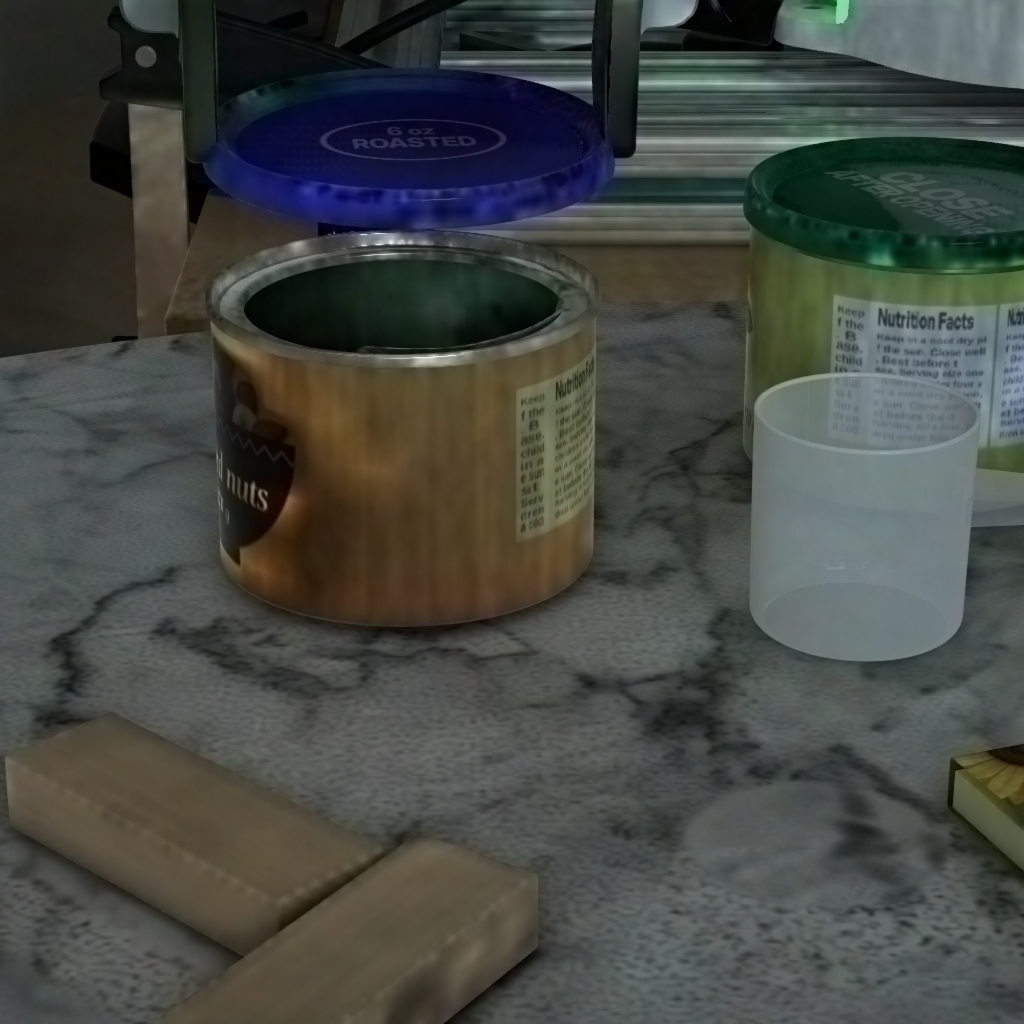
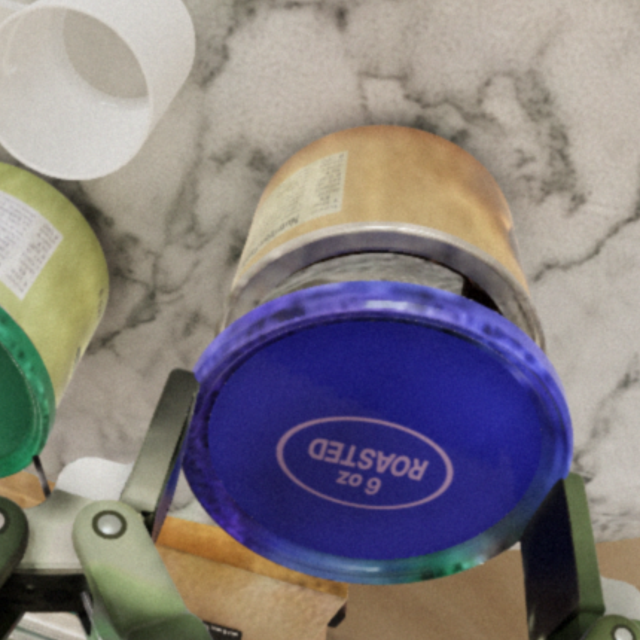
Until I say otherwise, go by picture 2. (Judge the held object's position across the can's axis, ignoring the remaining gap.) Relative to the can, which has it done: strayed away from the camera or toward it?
toward

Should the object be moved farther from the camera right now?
Yes

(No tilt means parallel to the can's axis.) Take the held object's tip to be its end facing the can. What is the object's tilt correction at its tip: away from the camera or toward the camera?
The tip needs 2.5° toward the camera.

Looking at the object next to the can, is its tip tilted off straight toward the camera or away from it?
Its tip is tilted off away from the camera.

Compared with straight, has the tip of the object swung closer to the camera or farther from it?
farther
